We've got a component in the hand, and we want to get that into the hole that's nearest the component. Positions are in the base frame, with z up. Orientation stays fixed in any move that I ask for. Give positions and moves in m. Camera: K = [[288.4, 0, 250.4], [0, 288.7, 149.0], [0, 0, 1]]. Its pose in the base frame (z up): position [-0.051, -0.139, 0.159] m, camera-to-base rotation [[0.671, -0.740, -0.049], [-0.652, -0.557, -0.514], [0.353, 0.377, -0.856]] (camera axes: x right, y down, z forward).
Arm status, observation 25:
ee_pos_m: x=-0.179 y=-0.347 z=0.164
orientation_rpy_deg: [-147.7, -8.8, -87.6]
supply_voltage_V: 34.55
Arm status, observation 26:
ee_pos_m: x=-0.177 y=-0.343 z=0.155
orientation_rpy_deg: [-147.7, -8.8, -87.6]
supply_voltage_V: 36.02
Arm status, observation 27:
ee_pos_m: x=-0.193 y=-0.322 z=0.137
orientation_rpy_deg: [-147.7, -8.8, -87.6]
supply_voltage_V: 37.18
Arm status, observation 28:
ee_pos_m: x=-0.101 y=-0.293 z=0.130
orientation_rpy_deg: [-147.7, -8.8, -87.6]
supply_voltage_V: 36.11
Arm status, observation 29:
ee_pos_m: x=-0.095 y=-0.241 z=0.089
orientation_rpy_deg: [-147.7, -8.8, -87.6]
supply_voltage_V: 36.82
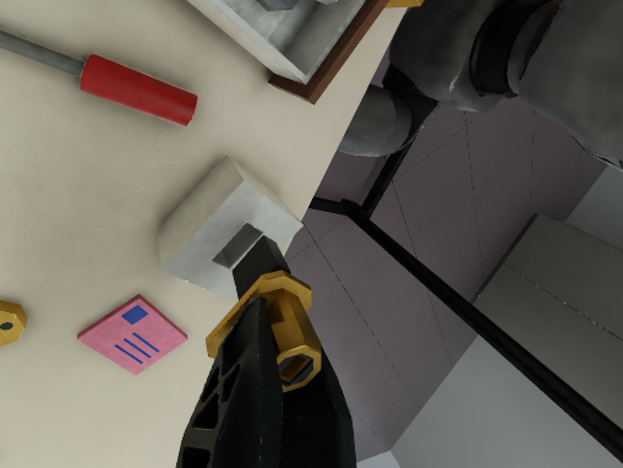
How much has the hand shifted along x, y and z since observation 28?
x=0.006 y=0.052 z=-0.041
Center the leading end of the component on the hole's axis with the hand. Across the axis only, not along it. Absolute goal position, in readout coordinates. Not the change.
x=-0.103 y=-0.245 z=0.089
